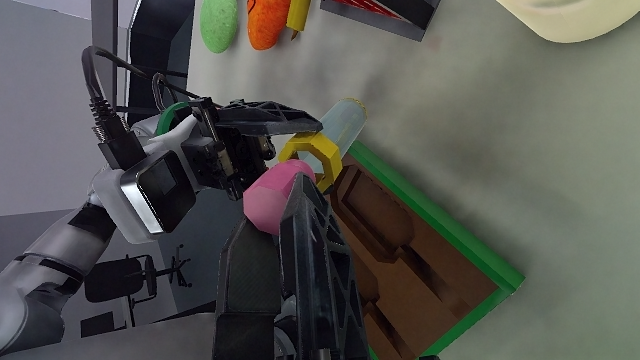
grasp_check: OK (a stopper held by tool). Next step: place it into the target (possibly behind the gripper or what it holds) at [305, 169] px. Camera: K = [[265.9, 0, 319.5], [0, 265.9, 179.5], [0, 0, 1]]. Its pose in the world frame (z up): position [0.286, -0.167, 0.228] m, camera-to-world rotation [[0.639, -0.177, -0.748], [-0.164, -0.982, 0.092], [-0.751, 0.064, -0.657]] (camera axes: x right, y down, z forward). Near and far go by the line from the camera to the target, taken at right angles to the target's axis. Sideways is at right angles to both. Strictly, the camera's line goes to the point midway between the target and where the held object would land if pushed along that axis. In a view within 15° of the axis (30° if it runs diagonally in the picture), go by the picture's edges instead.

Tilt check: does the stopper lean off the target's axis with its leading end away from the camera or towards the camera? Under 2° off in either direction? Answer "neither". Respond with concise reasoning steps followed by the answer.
If it were straight, the stopper would be seen about 45° from end-on
It's seen about 35° from end-on
Its back end leans 45 - 35 = 10° towards the camera, so its leading end points away from the camera
=> Away
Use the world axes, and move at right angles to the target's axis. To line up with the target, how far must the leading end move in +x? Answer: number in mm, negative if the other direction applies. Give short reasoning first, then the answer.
Move right ≈ 0.7 mm, along [0.32, -0.75, -0.58]
Move away from the camera ≈ 0.4 mm, along [-0.93, -0.37, -0.04]
x: 0.7 × 0.32 + 0.4 × -0.93 = -0.1 mm
=> -0.1
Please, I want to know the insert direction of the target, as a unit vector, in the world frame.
[-0.18, 0.55, -0.81]
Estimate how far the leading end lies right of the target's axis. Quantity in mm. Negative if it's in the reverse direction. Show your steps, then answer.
Leading end at (299, 174), target at (305, 169)
Gap along the axis ≈ 7.1 mm
Pushed straight in, it lands at (304, 167)
Its miss has a component of 1.1 px left
Scale that way ≈ 1.7 px/mm
Offset = 1.1 / 1.7 = 0.6 mm
=> -0.6
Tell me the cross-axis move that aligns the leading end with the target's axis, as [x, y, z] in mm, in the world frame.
[-0.2, -0.6, -0.4]
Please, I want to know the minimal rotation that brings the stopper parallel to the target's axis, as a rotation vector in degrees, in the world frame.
[3, -8, -6]
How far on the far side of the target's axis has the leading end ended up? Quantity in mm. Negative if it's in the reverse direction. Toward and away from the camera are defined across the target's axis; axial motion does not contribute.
-0.4
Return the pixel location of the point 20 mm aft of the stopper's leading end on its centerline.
(285, 192)
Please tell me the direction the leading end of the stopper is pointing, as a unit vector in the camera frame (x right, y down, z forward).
[0.29, -0.46, 0.84]
